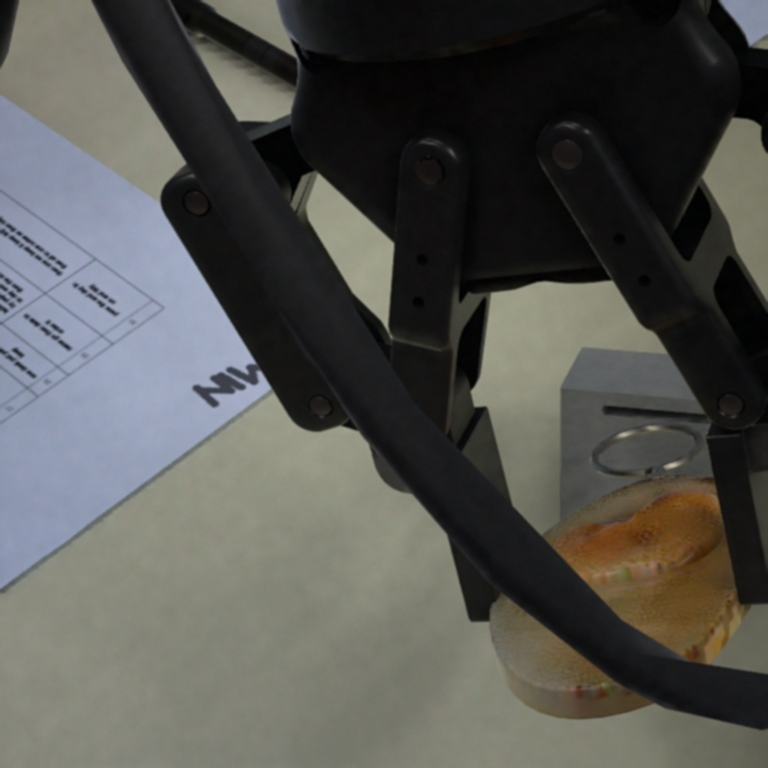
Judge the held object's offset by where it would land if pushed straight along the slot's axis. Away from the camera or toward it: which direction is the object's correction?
Away from the camera.

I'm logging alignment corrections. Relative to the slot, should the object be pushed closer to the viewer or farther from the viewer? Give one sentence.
It should be pushed farther from the viewer.

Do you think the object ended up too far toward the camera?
Yes

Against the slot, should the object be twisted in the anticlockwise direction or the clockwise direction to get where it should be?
clockwise

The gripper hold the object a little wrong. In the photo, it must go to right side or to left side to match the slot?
Left side

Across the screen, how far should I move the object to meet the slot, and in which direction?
0.8 mm to the left
